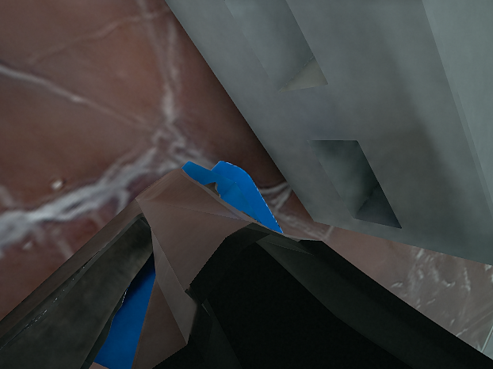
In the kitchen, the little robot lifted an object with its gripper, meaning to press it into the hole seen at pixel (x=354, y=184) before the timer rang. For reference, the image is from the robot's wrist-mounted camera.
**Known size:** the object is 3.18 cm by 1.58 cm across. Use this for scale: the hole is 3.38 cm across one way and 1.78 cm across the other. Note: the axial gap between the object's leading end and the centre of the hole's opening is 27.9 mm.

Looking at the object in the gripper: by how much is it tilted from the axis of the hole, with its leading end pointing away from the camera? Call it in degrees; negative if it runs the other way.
-3
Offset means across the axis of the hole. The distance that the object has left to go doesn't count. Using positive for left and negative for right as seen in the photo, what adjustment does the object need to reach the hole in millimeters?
-18 mm
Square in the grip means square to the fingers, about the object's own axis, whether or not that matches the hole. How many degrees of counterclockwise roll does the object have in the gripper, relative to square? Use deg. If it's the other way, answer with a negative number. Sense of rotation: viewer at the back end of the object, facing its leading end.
-14
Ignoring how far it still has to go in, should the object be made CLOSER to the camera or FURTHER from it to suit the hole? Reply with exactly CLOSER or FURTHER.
FURTHER
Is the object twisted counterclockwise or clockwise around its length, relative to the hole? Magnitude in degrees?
Clockwise, 15 deg
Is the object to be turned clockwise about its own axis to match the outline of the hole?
No
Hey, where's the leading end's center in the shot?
(254, 200)
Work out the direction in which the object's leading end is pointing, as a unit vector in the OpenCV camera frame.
[0.63, -0.71, 0.31]
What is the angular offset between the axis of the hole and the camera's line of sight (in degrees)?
59 deg
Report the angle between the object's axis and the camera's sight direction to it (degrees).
73 deg
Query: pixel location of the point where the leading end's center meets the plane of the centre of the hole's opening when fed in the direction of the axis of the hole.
(319, 124)
